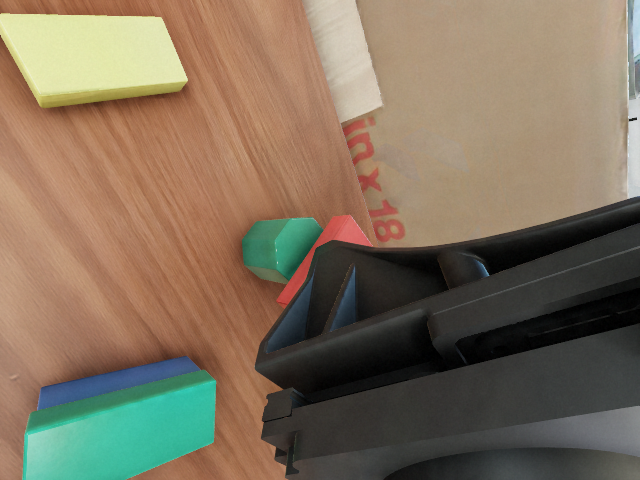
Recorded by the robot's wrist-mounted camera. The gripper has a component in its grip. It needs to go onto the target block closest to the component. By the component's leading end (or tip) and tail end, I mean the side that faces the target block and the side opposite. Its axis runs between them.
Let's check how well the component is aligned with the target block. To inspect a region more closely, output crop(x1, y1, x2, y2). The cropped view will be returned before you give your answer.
crop(230, 170, 430, 370)
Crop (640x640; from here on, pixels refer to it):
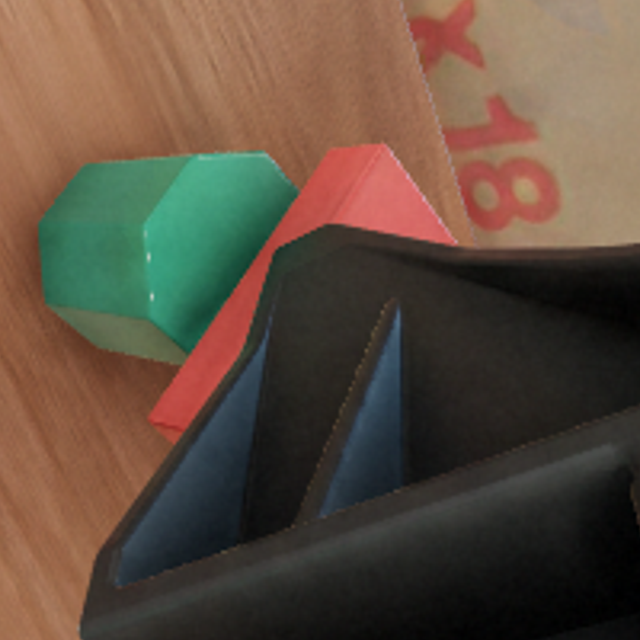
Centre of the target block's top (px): [238, 259]
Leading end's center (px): [290, 323]
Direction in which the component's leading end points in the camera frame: [-0.66, 0.00, 0.75]
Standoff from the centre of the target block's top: 5 mm
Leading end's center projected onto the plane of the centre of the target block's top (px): [274, 320]
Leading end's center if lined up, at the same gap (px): [254, 260]
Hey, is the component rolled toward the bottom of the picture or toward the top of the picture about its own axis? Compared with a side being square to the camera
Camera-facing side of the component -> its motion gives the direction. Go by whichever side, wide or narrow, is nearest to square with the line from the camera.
Up
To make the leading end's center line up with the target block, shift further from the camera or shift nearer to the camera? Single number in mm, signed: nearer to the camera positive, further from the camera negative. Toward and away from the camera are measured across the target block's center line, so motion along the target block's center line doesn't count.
10
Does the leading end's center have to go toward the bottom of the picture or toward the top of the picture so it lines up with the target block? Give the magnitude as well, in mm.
10 mm up
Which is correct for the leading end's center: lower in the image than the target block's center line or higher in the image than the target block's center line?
Lower
